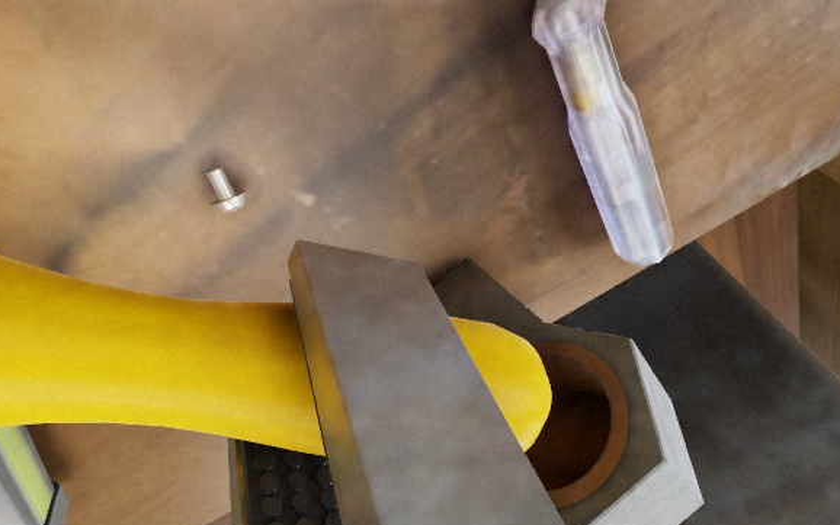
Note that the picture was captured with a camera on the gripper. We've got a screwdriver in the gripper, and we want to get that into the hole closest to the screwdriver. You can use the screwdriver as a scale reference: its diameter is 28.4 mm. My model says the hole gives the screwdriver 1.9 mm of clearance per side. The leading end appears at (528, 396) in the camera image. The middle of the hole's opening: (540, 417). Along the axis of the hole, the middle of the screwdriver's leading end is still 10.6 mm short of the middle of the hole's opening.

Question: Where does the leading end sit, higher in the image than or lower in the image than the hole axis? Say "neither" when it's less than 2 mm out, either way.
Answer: neither
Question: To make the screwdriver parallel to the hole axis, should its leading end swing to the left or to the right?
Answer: left
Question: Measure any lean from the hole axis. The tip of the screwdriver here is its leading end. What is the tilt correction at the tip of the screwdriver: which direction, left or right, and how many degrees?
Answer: Left, 25°
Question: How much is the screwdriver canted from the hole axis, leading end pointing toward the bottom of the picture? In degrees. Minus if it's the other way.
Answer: -9
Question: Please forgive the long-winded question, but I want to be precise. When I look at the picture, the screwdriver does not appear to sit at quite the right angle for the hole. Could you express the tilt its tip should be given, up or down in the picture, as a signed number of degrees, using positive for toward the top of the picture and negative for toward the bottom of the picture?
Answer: -9°
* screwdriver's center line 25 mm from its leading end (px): (431, 387)
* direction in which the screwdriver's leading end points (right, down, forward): [0.85, 0.18, 0.50]
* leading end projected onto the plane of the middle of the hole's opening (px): (547, 412)
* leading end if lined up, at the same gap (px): (521, 402)
